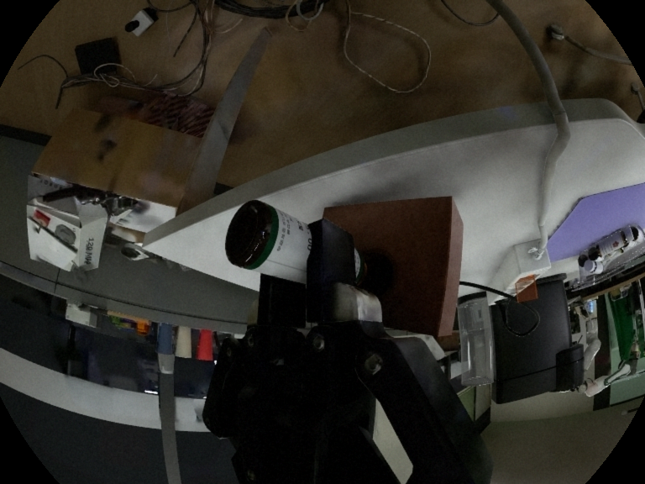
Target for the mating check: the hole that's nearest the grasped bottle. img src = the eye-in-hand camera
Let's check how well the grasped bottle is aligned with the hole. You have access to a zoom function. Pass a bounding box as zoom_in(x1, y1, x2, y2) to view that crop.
zoom_in(190, 120, 450, 380)
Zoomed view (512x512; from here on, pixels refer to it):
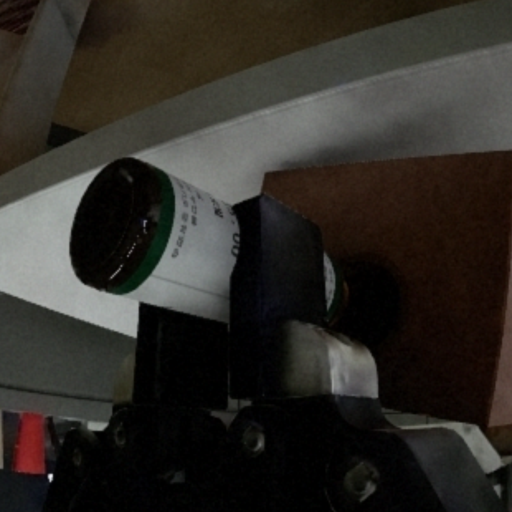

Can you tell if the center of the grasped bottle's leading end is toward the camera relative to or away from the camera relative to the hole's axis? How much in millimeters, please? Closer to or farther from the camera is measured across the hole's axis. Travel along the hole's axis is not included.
Away, 4.6 mm

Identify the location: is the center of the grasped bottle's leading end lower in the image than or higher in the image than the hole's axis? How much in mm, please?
Lower, 2.1 mm

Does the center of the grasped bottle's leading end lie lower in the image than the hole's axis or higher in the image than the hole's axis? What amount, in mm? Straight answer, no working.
Lower, 2.1 mm

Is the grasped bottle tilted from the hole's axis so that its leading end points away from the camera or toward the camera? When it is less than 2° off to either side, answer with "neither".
neither

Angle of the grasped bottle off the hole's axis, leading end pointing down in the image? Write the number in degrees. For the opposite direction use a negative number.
-2
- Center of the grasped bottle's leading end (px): [323, 299]
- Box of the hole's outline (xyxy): [318, 261, 400, 351]
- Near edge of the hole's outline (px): [395, 322]
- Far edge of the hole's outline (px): [322, 291]
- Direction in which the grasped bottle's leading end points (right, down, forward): [0.63, 0.28, 0.72]
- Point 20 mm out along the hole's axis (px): [320, 289]
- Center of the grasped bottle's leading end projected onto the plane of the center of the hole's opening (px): [342, 307]
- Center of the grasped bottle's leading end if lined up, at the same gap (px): [339, 297]
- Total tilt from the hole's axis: 2°
